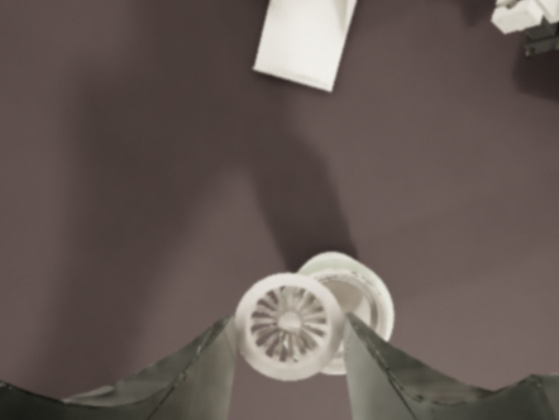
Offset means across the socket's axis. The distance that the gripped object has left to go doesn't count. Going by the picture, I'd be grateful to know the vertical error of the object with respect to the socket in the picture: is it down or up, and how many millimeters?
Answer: Up, 5.7 mm

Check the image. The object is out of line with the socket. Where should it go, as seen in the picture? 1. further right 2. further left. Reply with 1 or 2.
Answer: 1

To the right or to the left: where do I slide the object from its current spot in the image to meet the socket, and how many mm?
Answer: To the right, 19.8 mm

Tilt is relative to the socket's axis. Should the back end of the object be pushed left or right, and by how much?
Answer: Left, 3°

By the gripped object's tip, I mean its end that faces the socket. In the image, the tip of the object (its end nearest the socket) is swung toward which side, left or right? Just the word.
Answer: left
